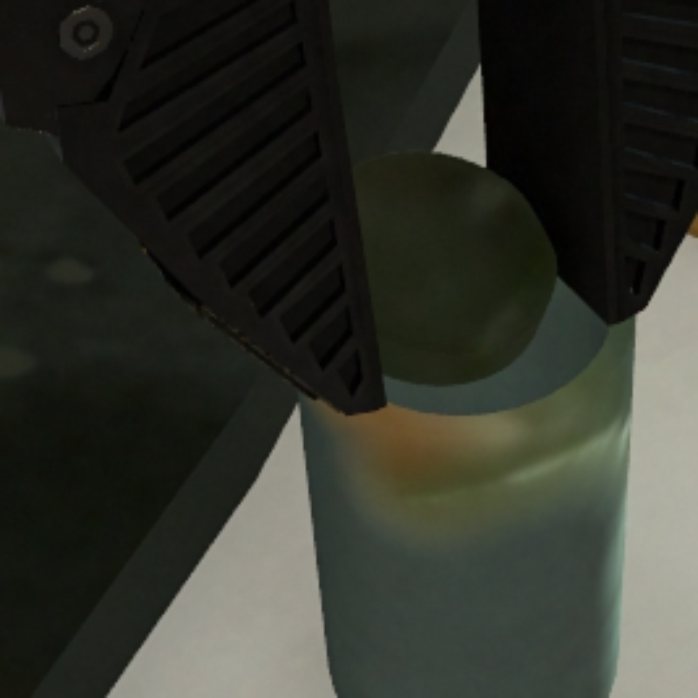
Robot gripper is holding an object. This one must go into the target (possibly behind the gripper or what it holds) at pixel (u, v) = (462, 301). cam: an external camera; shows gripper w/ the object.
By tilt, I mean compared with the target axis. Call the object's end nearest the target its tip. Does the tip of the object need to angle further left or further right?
Further right
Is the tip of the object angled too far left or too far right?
Too far left
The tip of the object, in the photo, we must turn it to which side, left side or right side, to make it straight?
right
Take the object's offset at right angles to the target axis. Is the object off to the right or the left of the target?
It's off to the left.
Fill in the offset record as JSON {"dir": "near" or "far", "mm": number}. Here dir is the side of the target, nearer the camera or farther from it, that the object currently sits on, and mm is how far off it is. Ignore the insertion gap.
{"dir": "near", "mm": 4}
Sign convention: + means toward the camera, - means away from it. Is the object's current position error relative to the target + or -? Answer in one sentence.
The error is +.
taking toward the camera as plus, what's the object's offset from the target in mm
+4 mm
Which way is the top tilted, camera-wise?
Toward the camera.
